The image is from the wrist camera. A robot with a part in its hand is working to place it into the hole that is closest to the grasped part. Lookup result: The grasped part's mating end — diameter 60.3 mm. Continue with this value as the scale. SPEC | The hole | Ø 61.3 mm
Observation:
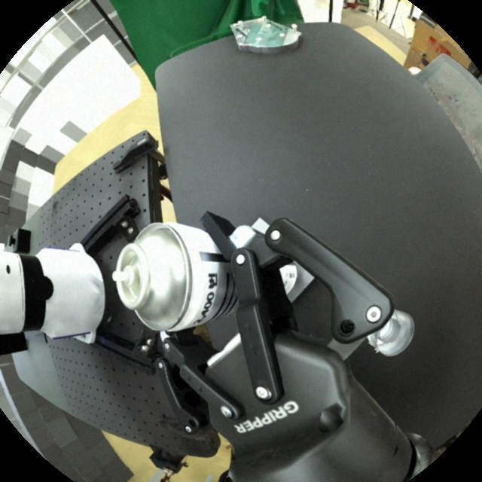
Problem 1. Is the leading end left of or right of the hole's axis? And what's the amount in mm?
0 mm

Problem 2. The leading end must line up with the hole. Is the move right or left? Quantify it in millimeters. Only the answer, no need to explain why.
0 mm

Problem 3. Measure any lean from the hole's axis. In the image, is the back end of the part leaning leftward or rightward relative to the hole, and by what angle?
Leftward, 20°

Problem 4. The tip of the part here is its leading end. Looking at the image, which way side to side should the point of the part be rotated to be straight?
Left

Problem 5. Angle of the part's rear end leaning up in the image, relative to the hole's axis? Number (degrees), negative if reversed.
-1

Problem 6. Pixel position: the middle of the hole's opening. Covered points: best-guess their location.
[273, 273]

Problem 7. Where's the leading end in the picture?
[273, 273]

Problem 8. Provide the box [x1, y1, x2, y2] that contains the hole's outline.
[249, 249, 297, 297]

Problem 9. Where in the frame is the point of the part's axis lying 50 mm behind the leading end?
[254, 274]

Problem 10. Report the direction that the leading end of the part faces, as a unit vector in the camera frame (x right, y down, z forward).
[0.52, 0.12, 0.85]

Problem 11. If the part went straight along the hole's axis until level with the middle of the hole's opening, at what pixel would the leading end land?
[274, 273]
